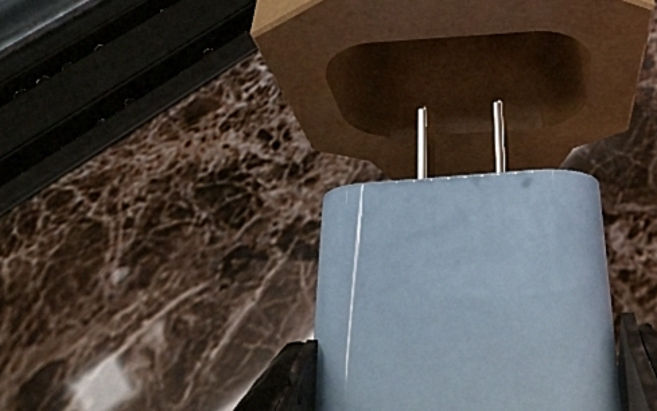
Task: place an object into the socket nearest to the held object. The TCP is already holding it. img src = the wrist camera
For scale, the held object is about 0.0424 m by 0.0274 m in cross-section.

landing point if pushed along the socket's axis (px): (462, 95)

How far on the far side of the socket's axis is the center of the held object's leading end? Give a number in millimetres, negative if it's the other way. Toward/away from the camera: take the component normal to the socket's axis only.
1.6
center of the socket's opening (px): (460, 89)

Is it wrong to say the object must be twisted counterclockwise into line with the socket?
Yes

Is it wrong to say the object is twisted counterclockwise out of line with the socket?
No

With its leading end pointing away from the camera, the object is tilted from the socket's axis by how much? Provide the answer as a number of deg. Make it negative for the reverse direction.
-11

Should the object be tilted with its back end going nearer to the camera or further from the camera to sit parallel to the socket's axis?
nearer
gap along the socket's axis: 2.5 mm
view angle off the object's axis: 68 degrees

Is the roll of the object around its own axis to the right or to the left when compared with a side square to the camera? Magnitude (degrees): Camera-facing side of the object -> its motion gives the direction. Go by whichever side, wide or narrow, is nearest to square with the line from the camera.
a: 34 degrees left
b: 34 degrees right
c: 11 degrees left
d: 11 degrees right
c
